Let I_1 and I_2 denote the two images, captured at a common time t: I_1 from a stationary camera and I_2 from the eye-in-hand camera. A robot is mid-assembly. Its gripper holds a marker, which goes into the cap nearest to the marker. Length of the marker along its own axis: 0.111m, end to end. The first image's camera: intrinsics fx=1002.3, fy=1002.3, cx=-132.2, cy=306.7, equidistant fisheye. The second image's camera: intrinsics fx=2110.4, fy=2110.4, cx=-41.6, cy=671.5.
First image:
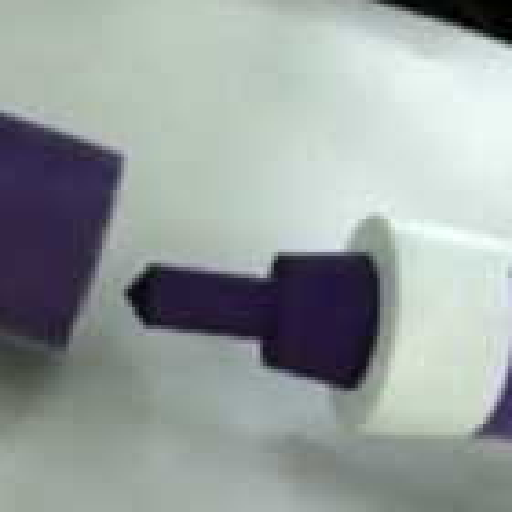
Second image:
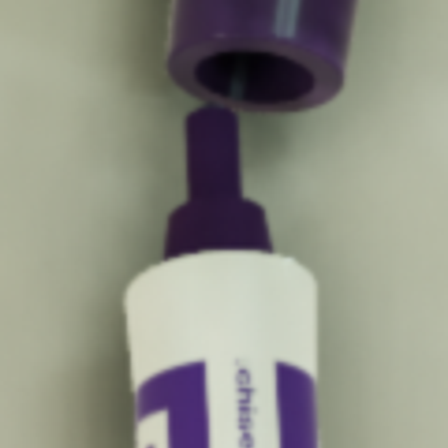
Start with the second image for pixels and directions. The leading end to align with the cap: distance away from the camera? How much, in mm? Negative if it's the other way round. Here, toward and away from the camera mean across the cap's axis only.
-0.3
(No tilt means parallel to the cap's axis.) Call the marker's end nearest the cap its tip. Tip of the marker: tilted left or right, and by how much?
Left by 10°
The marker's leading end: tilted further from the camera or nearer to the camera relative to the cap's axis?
further
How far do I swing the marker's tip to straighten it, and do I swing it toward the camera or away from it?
6°, toward the camera
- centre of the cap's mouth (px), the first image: [99, 254]
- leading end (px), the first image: [122, 292]
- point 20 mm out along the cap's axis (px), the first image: [334, 330]
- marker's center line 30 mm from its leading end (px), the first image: [479, 337]
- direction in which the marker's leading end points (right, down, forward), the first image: [-0.98, -0.12, 0.16]
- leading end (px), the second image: [210, 100]
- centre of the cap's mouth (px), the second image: [254, 77]
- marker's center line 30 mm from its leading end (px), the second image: [225, 403]
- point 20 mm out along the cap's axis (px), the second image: [225, 283]
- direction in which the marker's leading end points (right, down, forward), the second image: [-0.01, -0.97, 0.25]
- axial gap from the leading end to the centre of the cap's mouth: 2.6 mm
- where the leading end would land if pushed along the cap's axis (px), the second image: [214, 74]
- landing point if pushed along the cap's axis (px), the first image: [89, 281]
